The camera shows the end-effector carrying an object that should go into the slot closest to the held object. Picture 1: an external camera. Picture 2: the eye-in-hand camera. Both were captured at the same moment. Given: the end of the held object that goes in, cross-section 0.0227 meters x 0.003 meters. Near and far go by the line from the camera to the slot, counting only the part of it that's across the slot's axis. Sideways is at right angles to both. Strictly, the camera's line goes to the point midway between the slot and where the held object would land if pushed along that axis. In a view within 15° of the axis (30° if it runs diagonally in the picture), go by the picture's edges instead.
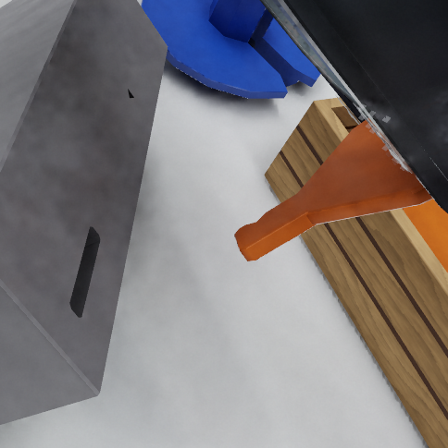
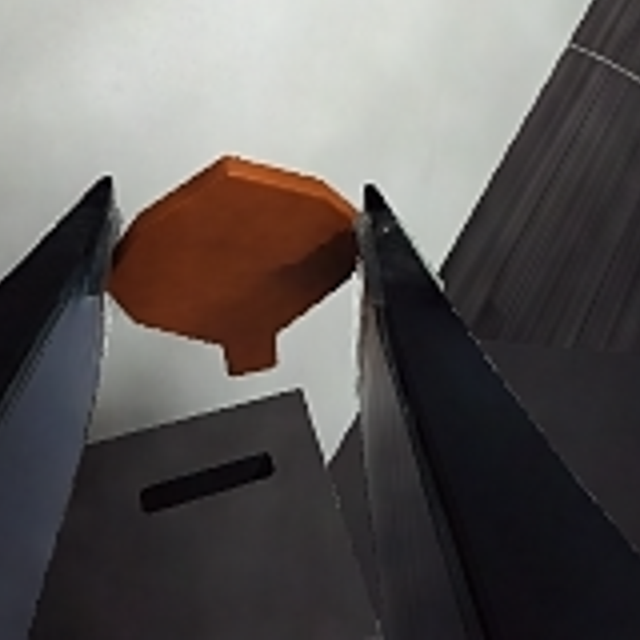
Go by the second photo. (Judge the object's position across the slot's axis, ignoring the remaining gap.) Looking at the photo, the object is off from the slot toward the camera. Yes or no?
No

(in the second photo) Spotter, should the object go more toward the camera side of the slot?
Yes

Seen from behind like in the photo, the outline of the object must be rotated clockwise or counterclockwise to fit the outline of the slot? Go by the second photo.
counterclockwise

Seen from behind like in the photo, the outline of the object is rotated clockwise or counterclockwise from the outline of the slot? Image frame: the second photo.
clockwise

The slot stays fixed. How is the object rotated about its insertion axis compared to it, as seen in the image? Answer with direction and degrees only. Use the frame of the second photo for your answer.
clockwise 7.3 degrees

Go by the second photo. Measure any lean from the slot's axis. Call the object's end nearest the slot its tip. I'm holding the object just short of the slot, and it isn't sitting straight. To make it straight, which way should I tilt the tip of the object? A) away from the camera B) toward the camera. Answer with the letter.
B

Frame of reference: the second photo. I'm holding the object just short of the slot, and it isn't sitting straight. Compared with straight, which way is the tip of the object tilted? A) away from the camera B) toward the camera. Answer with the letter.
A

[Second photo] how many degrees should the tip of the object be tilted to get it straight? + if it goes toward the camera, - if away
+11.6°

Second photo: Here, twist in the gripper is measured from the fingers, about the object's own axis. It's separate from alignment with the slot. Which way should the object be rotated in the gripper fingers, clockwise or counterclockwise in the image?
Clockwise

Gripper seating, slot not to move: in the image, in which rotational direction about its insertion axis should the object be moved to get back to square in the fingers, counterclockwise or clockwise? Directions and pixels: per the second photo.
Clockwise

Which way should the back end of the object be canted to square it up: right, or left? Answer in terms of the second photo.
It should be canted right.
